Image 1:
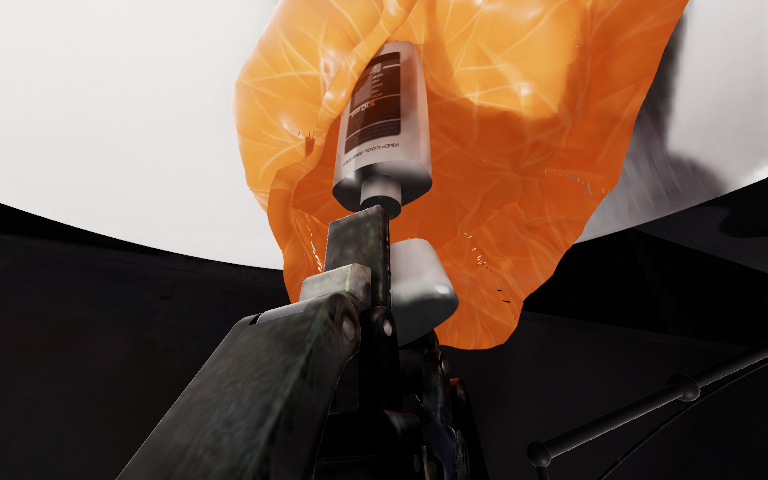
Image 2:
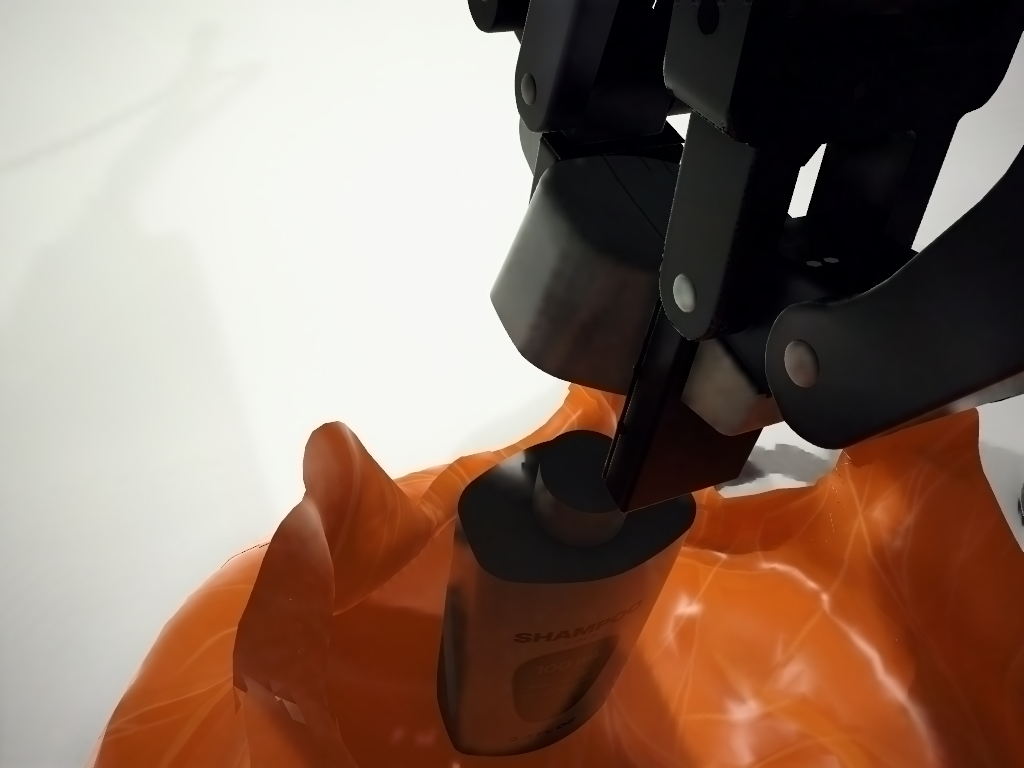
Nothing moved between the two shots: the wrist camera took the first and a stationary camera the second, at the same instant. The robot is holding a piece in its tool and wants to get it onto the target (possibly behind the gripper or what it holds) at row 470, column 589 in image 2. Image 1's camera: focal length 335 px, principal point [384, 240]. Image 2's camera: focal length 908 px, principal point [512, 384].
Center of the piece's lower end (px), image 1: [379, 277]
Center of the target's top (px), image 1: [380, 209]
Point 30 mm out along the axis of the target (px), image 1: [378, 270]
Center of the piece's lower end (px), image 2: [629, 330]
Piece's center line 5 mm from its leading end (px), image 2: [644, 305]
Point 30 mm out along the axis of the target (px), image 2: [621, 358]
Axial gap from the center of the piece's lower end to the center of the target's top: 34 mm
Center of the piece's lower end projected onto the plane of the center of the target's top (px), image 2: [591, 459]
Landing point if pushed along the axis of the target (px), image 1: [381, 205]

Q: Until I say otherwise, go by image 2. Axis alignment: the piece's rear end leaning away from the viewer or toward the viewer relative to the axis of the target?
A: Away

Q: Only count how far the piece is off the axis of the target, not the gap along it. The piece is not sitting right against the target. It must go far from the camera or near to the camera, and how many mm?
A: Near to the camera, by 2 mm.

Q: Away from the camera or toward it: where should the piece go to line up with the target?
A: Toward it

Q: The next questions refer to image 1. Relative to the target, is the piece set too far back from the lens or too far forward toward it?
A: Too far forward toward the lens, 2 mm.

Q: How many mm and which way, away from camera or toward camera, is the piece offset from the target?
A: 2 mm toward the camera.
